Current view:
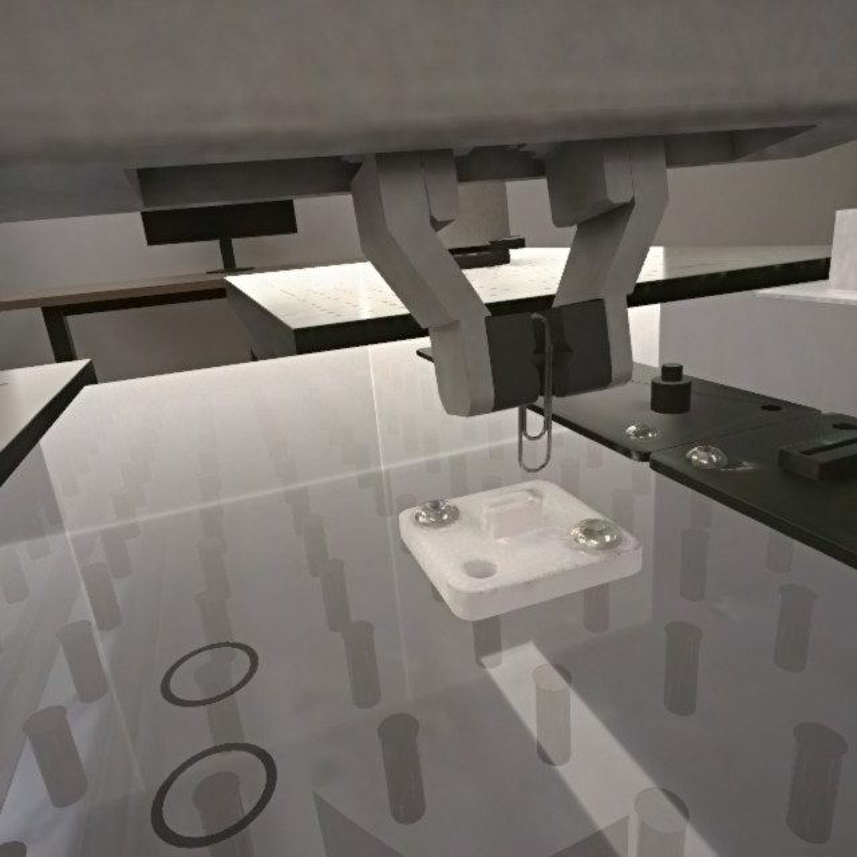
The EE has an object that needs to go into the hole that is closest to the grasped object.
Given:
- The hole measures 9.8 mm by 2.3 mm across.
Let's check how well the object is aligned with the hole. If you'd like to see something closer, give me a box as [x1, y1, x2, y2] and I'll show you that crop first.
[410, 330, 630, 550]
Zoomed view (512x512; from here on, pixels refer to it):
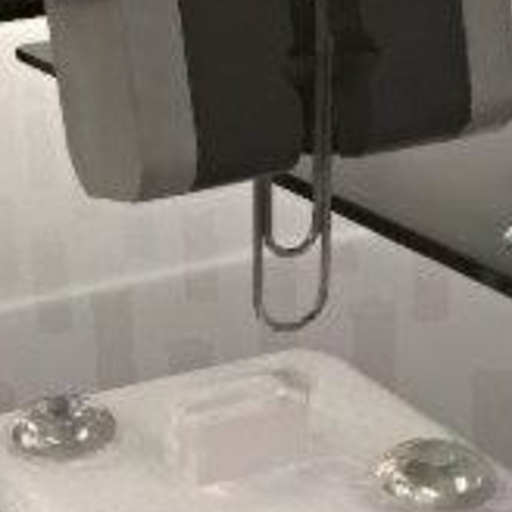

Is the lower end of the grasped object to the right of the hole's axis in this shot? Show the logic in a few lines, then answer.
Bottom at [291, 331], hole at [234, 397]
Gap along the axis ≈ 4.0 mm
Pushed straight in, it lands at [292, 371]
Its miss has a component of 58.6 px right
Scale that way ≈ 11.03 px/mm
Offset = 58.6 / 11.03 = 5.3 mm
Answer: yes

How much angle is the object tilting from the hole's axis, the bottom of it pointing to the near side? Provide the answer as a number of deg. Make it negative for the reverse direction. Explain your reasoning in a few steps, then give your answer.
If it were straight, the object would be seen about 67° from end-on
It's seen about 62° from end-on
Its upper end leans 67 - 62 = 5° to the near side, so its bottom points to the far side
Answer: -5

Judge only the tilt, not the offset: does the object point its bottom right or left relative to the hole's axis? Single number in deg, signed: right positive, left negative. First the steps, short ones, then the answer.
Bottom at [291, 331]
30 mm back along its center line: [295, 17]
If it were straight, that would be at [280, 10]
The difference has a component of 13.5 px right
At about 11.96 px/mm, that's 13.5 / 11.96 = 1.1 mm
Its upper end leans asin(1.1 / 30) = 2° that way, so its bottom points left
Answer: -2

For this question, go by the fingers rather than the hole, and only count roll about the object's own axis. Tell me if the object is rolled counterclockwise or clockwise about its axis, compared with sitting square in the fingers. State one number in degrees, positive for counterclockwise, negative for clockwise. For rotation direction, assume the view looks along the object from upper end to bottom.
0

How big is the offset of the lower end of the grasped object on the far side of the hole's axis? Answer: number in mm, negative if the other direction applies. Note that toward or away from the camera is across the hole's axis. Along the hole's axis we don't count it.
5.6
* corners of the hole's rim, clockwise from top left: [180, 404], [276, 381], [288, 390], [191, 414]
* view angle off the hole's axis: 65°
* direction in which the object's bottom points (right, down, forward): [0.06, 0.91, 0.41]
